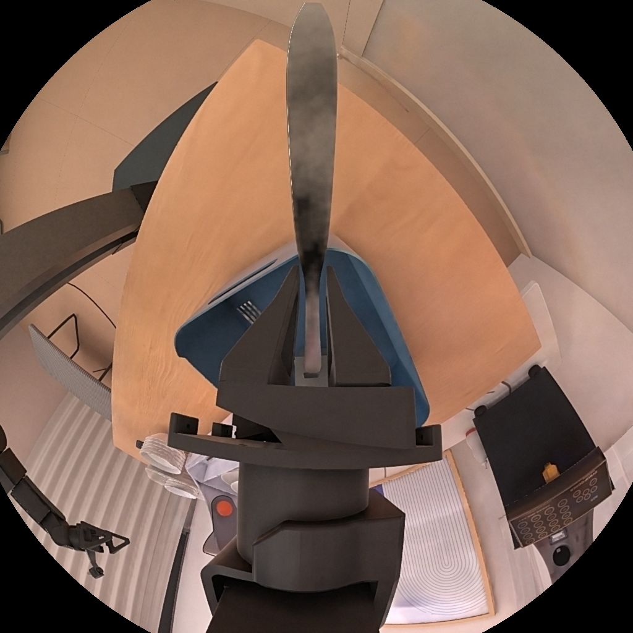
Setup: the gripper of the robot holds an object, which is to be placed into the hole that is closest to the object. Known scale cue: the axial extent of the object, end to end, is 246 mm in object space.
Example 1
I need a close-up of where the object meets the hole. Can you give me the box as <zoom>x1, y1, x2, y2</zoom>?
<zoom>260, 320, 360, 420</zoom>
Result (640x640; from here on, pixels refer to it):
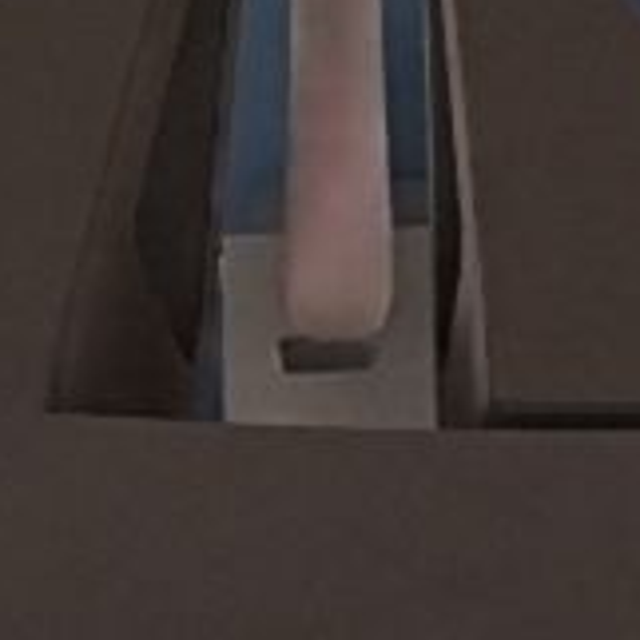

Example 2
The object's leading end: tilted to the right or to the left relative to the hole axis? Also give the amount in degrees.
left, 1 deg

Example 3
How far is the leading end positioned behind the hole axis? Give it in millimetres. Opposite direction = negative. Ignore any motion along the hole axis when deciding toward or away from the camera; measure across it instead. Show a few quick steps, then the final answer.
Leading end at (339, 331), hole at (326, 353)
Gap along the axis ≈ 17.3 mm
Pushed straight in, it lands at (340, 363)
Its miss has a component of 10.9 px toward the viewer
Scale that way ≈ 6.2 px/mm
Offset = 10.9 / 6.2 = 1.8 mm
Answer: -1.8

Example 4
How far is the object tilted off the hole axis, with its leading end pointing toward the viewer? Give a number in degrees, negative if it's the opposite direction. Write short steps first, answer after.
If it were straight, the object would be seen about 17° from end-on
It's seen about 26° from end-on
Its rear end leans 26 - 17 = 9° away from the viewer, so its leading end points toward the viewer
Answer: +9
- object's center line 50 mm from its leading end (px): (337, 143)
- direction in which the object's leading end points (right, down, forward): [-0.01, 0.63, 0.78]
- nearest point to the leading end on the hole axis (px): (324, 320)
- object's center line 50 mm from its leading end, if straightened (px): (332, 207)
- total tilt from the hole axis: 10 deg
